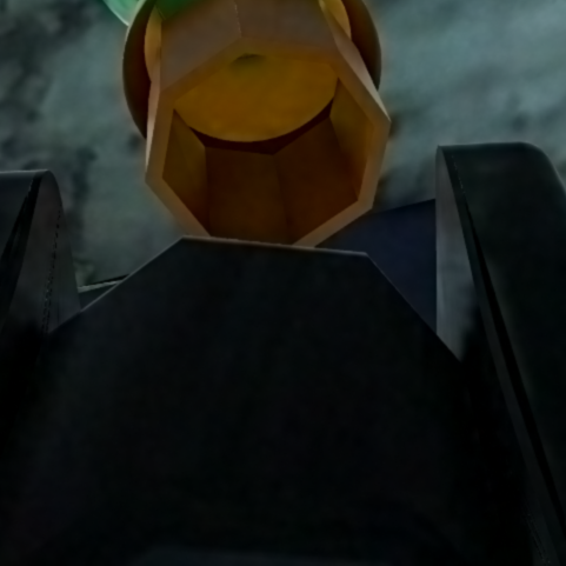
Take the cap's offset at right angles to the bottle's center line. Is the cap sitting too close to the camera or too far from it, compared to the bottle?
Too far
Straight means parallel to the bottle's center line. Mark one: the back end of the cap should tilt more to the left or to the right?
right
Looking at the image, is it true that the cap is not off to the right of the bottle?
Yes
